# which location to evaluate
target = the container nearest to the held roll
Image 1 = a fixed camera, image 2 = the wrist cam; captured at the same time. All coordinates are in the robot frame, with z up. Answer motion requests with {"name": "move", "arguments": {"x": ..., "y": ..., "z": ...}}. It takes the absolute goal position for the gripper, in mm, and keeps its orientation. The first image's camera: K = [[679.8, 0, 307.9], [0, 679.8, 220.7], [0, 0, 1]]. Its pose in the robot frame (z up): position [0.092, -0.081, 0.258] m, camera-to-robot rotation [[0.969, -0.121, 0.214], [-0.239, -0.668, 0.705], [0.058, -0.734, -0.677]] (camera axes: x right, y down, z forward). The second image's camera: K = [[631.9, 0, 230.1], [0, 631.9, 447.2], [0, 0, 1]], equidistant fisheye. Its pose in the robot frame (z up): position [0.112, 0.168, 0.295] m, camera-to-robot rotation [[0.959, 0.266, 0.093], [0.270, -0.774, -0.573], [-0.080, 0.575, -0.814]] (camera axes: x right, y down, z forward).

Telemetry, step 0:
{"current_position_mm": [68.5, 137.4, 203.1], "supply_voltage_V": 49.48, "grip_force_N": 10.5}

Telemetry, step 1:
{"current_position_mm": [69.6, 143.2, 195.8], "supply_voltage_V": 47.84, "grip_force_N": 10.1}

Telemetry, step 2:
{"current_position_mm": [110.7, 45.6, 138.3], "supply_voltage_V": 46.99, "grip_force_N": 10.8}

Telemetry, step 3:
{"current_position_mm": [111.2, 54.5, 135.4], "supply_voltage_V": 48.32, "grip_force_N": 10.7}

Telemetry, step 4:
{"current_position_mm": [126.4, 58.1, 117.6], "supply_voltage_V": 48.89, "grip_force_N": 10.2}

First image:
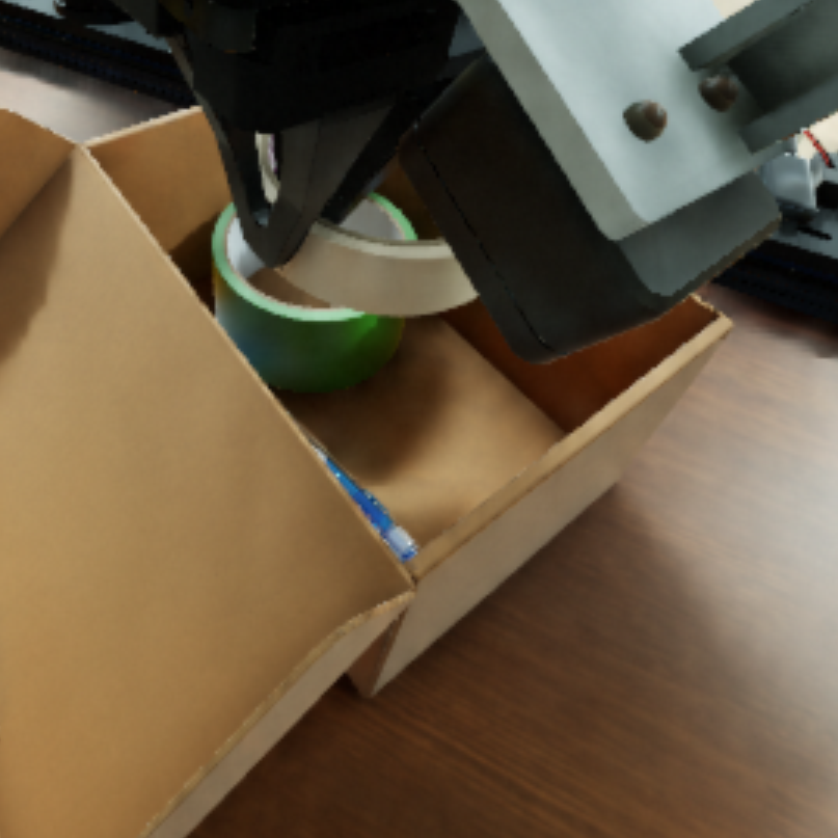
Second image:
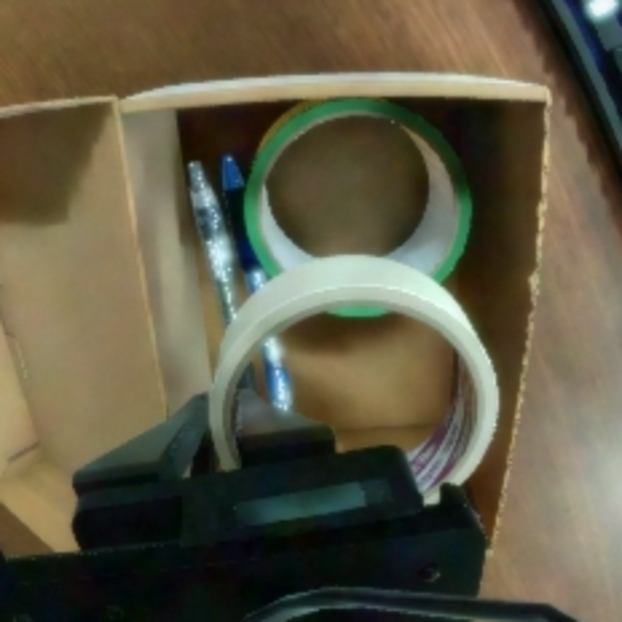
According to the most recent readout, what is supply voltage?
48.89 V
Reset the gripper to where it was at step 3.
{"name": "move", "arguments": {"x": 111.2, "y": 54.5, "z": 135.4}}
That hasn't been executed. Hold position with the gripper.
{"name": "move", "arguments": {"x": 126.4, "y": 58.1, "z": 117.6}}
